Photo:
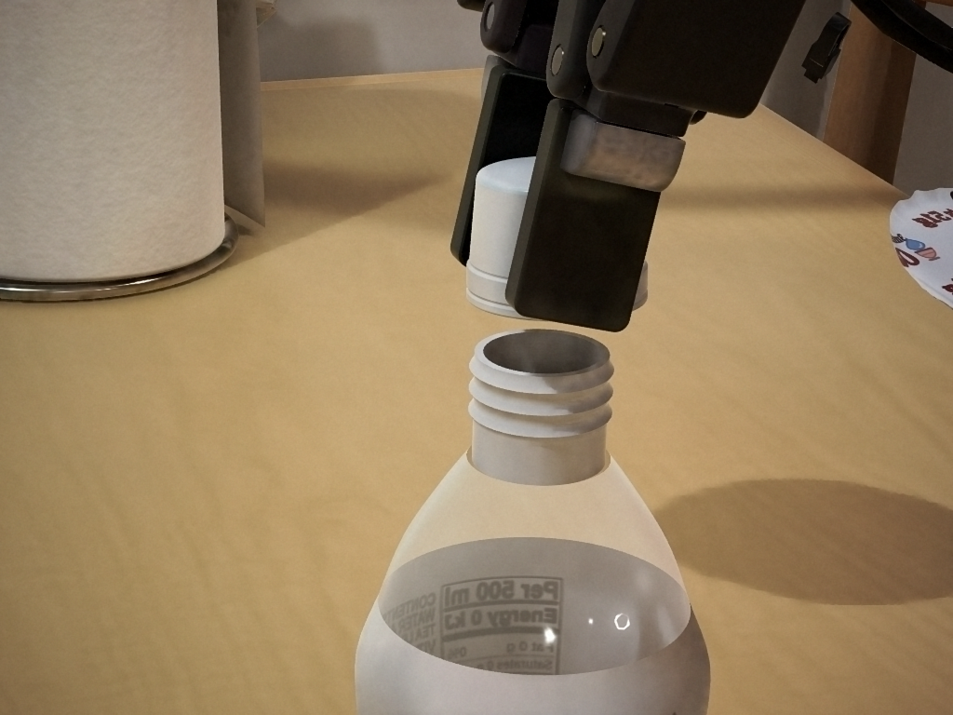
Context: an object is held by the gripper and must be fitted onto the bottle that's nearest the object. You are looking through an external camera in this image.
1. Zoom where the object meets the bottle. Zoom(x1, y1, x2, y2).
zoom(410, 190, 700, 480)
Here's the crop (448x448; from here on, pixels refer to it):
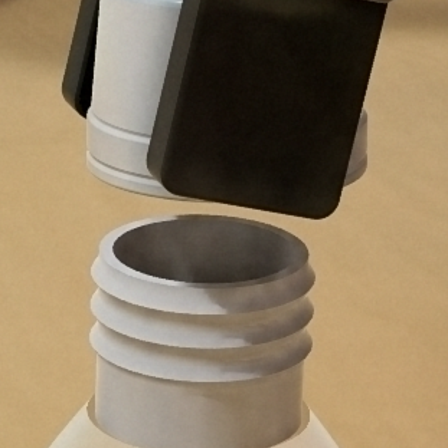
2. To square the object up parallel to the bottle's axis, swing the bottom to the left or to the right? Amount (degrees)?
Left, 1 degree
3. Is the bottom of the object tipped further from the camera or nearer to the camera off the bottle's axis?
Nearer
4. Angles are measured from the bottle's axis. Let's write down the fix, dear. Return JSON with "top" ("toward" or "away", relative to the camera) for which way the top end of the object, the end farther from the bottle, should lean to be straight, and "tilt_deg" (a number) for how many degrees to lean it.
{"top": "toward", "tilt_deg": 4}
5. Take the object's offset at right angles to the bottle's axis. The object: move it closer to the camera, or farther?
Farther
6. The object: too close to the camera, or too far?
Too close
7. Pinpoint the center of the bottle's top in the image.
(203, 250)
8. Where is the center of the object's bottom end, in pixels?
(226, 166)
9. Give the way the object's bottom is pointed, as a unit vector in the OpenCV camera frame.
[0.00, 0.96, 0.28]
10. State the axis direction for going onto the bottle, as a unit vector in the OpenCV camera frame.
[-0.02, 0.94, 0.35]
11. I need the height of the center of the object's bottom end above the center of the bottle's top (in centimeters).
1.18 cm
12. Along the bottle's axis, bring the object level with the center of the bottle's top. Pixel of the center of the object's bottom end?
(223, 261)
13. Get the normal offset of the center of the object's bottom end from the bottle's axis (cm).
0.41 cm
